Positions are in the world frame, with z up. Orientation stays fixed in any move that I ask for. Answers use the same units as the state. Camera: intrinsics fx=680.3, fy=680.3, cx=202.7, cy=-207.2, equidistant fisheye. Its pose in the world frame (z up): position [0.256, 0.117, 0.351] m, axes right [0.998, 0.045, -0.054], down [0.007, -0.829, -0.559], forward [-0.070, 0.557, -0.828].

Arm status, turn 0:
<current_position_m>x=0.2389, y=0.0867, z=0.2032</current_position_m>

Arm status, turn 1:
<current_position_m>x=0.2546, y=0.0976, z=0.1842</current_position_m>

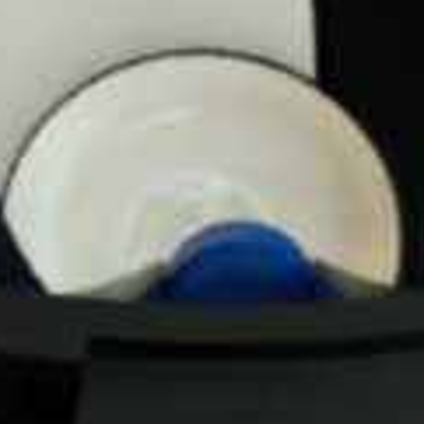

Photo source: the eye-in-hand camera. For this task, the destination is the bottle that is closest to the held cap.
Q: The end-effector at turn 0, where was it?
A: x=0.2389, y=0.0867, z=0.2032

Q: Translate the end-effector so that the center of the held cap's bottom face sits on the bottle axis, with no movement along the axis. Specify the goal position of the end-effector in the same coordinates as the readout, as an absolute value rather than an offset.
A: x=0.2376, y=0.0958, z=0.1842
